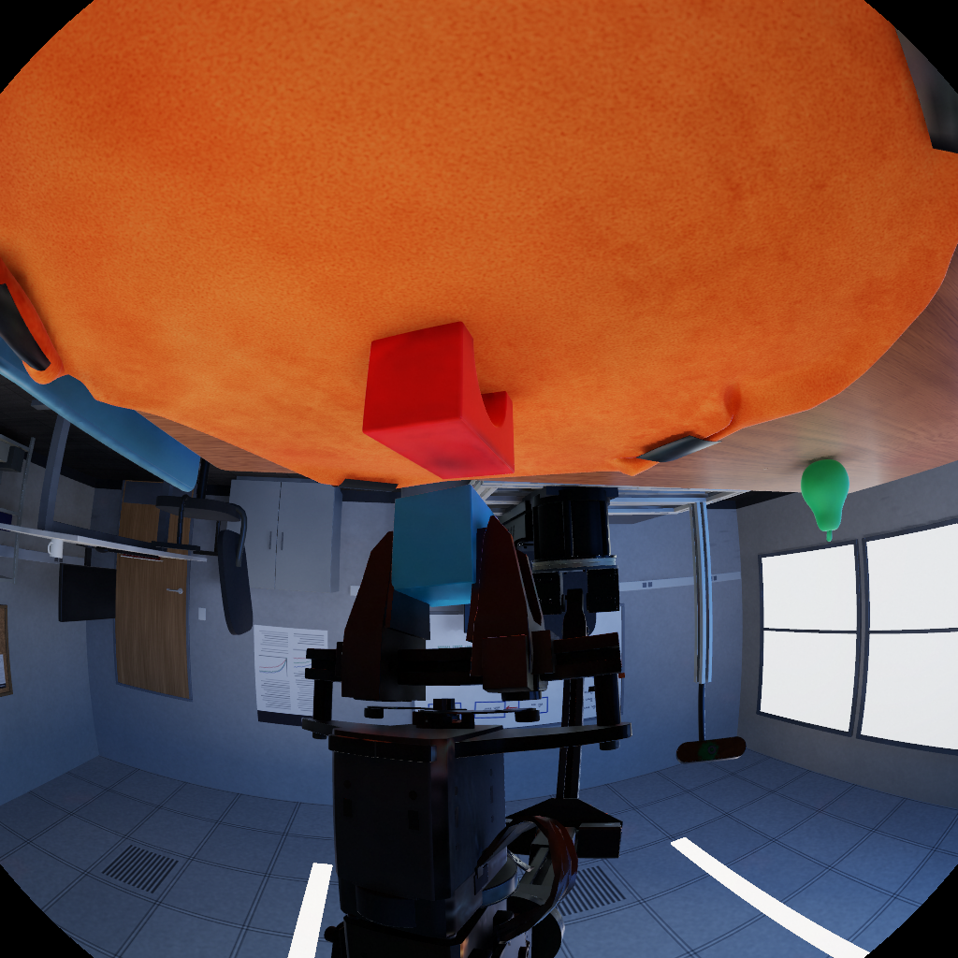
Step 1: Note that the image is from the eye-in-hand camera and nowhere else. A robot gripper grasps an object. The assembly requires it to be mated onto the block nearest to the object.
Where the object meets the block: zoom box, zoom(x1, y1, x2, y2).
zoom(310, 410, 560, 660)
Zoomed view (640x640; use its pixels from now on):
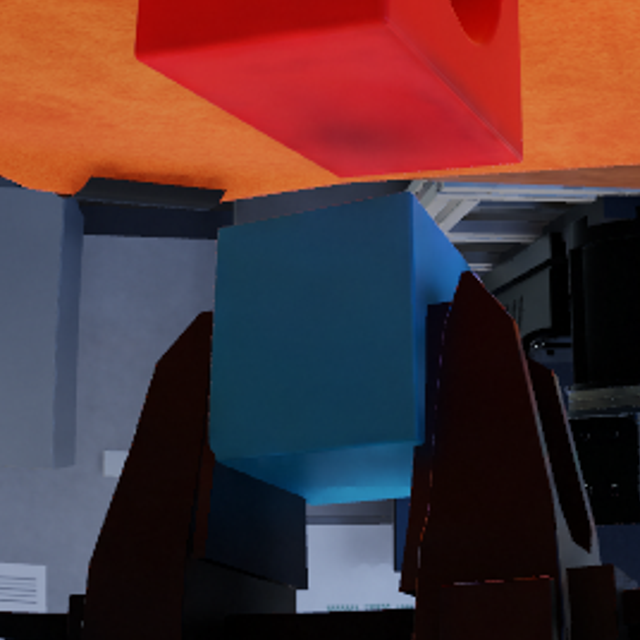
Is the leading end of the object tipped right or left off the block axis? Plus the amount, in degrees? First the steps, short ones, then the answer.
Leading end at (354,254)
20 mm back along its center line: (356,403)
If it were straight, that would be at (354,408)
The difference has a component of 1.9 px right
At about 7.95 px/mm, that's 1.9 / 7.95 = 0.2 mm
Its back end leans asin(0.2 / 20) = 1° that way, so its leading end points left
Answer: 1° left
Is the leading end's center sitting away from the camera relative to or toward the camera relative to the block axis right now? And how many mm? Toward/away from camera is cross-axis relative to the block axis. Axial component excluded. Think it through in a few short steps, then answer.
Leading end at (354,254), block at (357,119)
Gap along the axis ≈ 15.0 mm
Pushed straight on, it lands at (356,143)
Its miss has a component of 23.8 px away from the camera
Scale that way ≈ 2.14 px/mm
Offset = 23.8 / 2.14 = 11.1 mm
Answer: 11.1 mm away
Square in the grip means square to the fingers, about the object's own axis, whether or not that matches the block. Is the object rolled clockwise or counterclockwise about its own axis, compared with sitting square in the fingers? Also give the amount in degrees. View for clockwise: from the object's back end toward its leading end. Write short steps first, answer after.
Across its leading end, its midline runs from (265,269) to (450,238)
Square in the fingers, that would run from (265,269) to (449,238)
So it's rolled about 1° clockwise
Answer: 1° clockwise
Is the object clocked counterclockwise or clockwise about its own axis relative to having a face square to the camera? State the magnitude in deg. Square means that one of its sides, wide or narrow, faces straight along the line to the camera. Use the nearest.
22° counterclockwise
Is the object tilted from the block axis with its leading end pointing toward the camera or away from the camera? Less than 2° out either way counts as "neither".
away
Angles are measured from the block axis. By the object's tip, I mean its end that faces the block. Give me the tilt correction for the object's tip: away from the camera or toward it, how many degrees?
Toward the camera, 14°
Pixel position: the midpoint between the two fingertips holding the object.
(348,314)
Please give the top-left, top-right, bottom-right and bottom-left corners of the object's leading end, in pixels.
(211,224), (411,188), (482,280), (310,306)
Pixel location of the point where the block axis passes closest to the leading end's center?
(356,239)
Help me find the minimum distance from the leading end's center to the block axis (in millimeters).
11.1
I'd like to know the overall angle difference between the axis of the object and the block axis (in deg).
14
